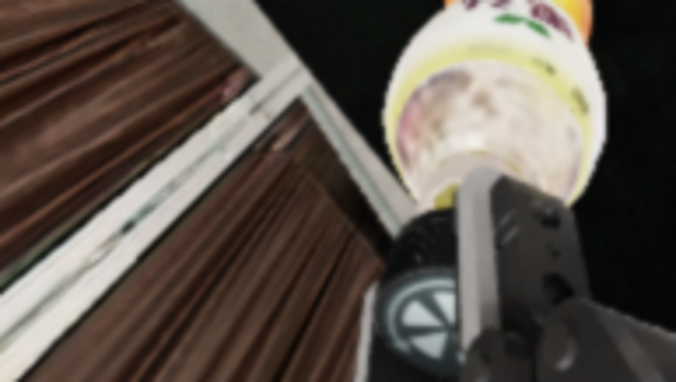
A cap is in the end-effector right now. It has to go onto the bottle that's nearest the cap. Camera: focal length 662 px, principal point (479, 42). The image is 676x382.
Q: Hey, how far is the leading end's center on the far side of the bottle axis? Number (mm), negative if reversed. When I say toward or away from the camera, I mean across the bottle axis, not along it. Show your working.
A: Leading end at (464, 265), bottle at (471, 226)
Gap along the axis ≈ 10.5 mm
Pushed straight on, it lands at (471, 236)
Its miss has a component of 9.3 px away from the camera
Scale that way ≈ 3.78 px/mm
Offset = 9.3 / 3.78 = 2.5 mm
Answer: 2.5
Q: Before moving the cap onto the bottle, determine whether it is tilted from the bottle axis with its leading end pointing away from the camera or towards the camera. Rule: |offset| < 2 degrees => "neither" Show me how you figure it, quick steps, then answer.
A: If it were straight, the cap would be seen about 38° from end-on
It's seen about 46° from end-on
Its rear end leans 46 - 38 = 8° away from the camera, so its leading end points towards the camera
Answer: Towards
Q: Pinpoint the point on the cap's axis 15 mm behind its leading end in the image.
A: (451, 323)
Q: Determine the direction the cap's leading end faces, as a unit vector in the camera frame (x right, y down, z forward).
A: [0.14, -0.45, 0.88]
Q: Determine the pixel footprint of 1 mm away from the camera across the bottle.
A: 3.8
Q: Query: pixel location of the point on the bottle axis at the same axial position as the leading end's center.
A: (464, 255)
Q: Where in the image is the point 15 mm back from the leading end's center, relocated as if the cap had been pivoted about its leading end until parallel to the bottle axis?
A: (453, 314)
